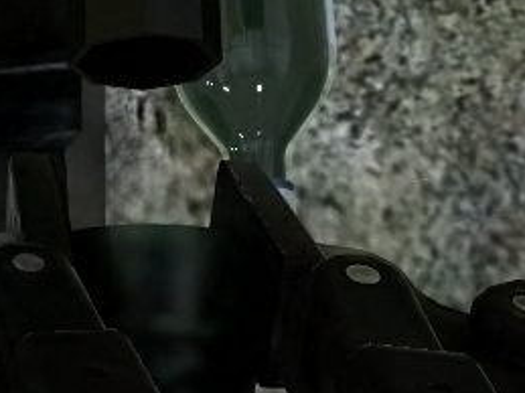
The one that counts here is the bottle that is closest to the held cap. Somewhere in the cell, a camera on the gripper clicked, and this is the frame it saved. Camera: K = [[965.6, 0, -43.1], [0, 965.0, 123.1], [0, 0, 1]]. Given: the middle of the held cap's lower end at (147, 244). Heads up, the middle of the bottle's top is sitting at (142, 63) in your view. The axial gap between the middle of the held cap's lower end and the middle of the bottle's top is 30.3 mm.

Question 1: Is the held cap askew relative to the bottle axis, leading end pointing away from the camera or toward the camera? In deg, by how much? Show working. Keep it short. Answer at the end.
Leading end at (147, 244)
10 mm back along its center line: (149, 308)
If it were straight, that would be at (148, 308)
The difference has a component of 0.1 px away from the camera
At about 0.94 px/mm, that's 0.1 / 0.94 = 0.1 mm
Its back end leans asin(0.1 / 10) = 1° that way, so its leading end points toward the camera
=> 1° toward

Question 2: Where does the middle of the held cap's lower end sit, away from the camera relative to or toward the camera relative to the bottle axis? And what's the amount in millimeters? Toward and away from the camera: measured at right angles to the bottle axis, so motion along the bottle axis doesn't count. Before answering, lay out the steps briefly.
Leading end at (147, 244), bottle at (142, 63)
Gap along the axis ≈ 30.3 mm
Pushed straight on, it lands at (143, 67)
Its miss has a component of 3.8 px away from the camera
Scale that way ≈ 2.26 px/mm
Offset = 3.8 / 2.26 = 1.7 mm
=> 1.7 mm away
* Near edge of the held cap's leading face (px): (146, 223)
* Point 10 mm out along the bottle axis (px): (144, 119)
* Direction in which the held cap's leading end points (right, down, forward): [0.03, -0.95, 0.32]
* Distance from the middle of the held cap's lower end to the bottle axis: 1.7 mm
